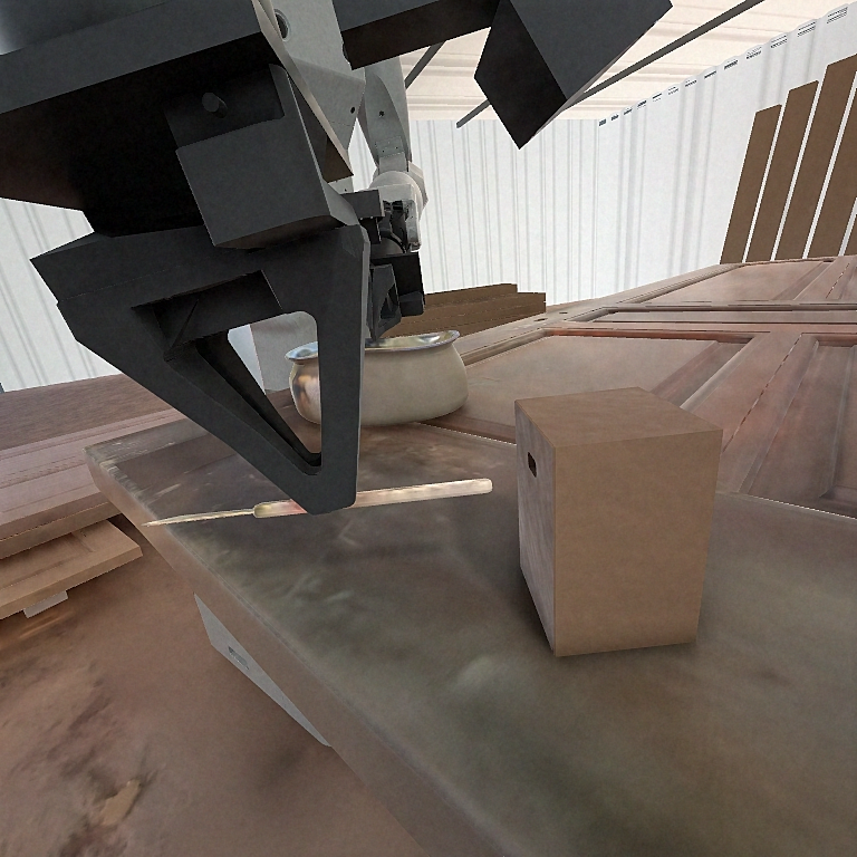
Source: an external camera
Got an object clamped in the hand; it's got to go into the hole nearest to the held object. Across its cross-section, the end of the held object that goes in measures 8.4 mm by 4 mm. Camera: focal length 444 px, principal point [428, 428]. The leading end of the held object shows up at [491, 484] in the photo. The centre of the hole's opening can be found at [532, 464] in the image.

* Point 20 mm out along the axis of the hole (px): [468, 471]
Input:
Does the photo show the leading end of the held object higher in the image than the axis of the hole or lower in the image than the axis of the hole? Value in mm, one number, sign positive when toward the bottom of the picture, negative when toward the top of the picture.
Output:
5
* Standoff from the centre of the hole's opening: 13 mm
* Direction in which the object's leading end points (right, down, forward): [0.99, -0.11, 0.00]
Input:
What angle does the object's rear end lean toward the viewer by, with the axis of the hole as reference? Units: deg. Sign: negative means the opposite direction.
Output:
0.0
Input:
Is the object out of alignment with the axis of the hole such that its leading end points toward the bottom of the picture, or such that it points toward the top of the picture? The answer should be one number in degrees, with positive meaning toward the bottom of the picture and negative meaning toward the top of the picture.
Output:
-0.1
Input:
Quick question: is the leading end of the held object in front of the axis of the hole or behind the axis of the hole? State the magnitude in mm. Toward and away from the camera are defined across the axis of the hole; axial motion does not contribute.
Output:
2 mm behind
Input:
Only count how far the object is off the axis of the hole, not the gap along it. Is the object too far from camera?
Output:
Yes
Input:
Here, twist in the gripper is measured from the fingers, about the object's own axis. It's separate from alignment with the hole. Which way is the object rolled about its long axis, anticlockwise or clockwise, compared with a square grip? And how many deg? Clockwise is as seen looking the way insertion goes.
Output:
22.1 degrees anticlockwise
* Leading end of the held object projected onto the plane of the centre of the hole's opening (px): [532, 480]
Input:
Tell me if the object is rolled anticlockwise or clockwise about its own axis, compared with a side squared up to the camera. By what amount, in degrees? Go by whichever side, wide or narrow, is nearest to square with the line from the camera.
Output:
6.7 degrees clockwise
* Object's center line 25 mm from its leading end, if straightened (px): [413, 493]
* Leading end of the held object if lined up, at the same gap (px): [490, 469]
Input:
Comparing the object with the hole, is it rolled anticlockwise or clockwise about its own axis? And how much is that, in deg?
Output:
20.9 degrees anticlockwise
